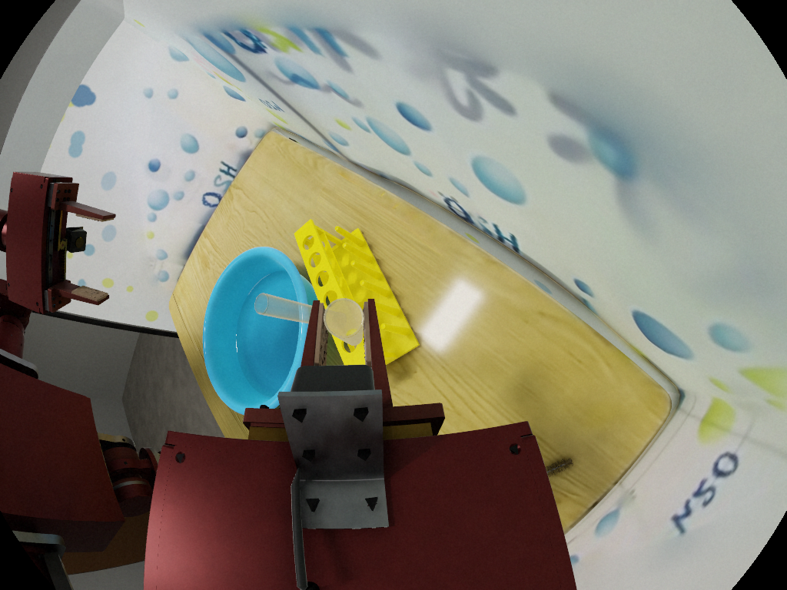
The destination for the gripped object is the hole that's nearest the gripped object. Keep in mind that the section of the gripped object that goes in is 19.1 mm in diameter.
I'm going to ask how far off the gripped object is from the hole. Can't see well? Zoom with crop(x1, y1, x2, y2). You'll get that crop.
crop(300, 290, 400, 390)
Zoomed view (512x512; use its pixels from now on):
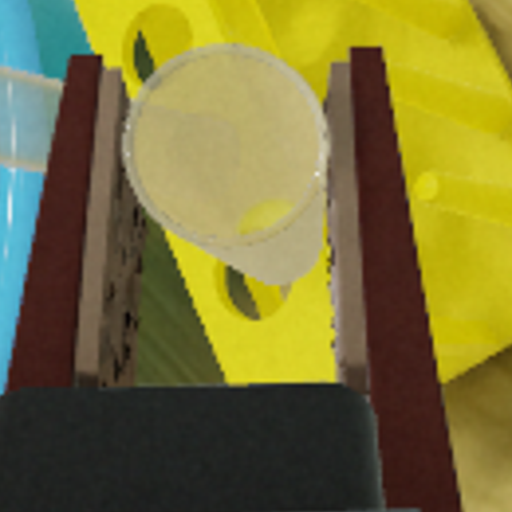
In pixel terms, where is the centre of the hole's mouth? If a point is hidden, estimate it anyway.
(253, 274)
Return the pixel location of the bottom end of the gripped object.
(277, 241)
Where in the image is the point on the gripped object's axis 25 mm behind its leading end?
(274, 236)
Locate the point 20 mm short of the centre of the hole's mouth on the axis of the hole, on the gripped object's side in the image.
(202, 268)
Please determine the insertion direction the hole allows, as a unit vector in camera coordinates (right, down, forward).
[0.43, 0.19, 0.88]
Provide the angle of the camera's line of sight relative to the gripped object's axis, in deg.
3
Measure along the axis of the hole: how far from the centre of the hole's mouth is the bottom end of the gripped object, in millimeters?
9.6 mm
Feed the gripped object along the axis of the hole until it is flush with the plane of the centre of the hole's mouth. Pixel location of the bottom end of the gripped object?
(300, 245)
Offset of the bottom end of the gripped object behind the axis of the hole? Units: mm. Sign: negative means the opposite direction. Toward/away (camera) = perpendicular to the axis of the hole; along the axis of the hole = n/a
-11.8
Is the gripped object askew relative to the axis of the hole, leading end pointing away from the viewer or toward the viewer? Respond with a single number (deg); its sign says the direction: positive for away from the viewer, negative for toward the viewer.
+31
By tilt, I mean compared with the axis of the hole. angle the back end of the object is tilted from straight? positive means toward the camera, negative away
+31°
